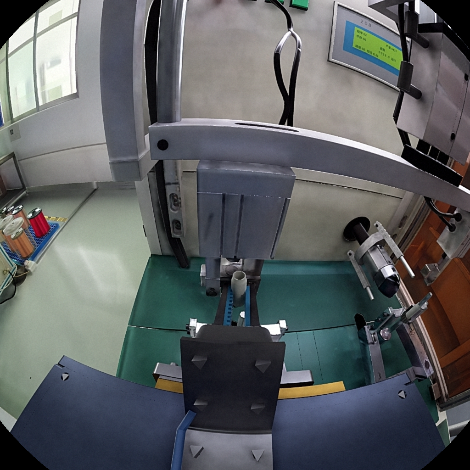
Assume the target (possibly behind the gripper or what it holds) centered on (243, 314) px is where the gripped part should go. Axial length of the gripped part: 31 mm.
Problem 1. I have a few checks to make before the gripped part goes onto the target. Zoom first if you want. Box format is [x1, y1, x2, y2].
[190, 260, 290, 360]
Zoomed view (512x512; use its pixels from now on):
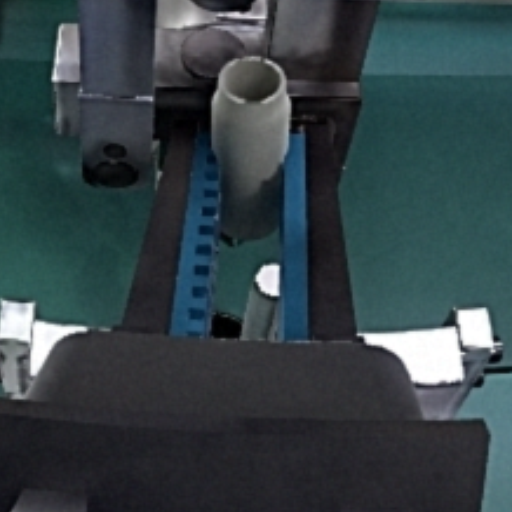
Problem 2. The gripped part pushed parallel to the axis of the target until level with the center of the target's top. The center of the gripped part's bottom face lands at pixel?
(236, 274)
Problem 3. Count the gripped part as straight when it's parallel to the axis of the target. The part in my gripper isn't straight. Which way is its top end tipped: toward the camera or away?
Away from the camera.
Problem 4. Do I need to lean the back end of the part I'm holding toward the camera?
Yes.
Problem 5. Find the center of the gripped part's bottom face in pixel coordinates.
(247, 214)
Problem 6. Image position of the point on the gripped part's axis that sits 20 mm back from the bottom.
(250, 131)
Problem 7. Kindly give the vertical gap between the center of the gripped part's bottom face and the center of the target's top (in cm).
2.05 cm
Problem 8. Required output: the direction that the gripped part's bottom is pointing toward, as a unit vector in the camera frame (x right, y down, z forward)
[-0.01, 0.83, 0.56]
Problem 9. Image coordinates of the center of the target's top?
(274, 279)
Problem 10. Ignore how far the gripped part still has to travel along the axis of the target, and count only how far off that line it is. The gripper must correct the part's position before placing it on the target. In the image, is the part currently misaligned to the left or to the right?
To the left
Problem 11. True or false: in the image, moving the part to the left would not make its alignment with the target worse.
False
